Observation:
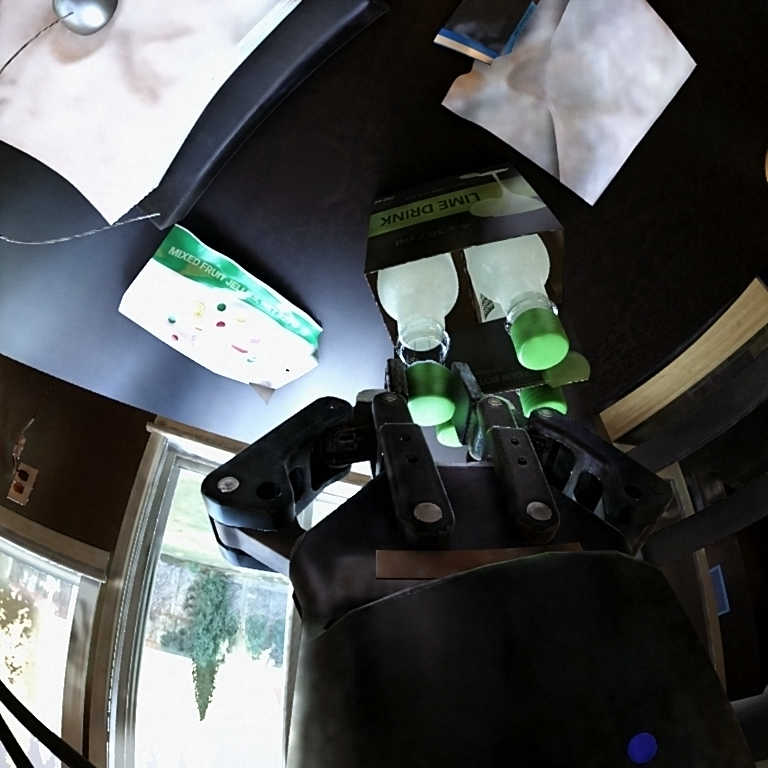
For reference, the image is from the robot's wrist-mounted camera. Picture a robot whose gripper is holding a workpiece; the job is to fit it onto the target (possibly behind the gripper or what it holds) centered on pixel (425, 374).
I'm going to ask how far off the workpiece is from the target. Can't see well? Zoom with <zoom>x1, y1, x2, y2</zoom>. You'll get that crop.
<zoom>360, 330, 460, 430</zoom>
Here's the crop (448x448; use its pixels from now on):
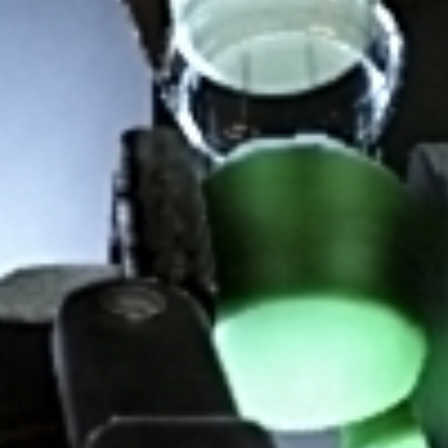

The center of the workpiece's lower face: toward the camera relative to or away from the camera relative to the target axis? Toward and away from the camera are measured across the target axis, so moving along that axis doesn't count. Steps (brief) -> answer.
Leading end at (295, 222), target at (292, 198)
Gap along the axis ≈ 5.4 mm
Pushed straight on, it lands at (292, 183)
Its miss has a component of 15.6 px toward the camera
Scale that way ≈ 6.26 px/mm
Offset = 15.6 / 6.26 = 2.5 mm
Answer: toward
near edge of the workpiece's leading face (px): (289, 140)
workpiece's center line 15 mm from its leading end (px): (303, 343)
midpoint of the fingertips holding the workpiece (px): (292, 223)
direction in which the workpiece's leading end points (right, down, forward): [0.01, -0.79, 0.62]
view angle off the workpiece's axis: 52°
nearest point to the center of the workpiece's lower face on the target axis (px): (295, 238)
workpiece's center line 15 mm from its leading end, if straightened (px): (304, 341)
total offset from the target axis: 2.5 mm
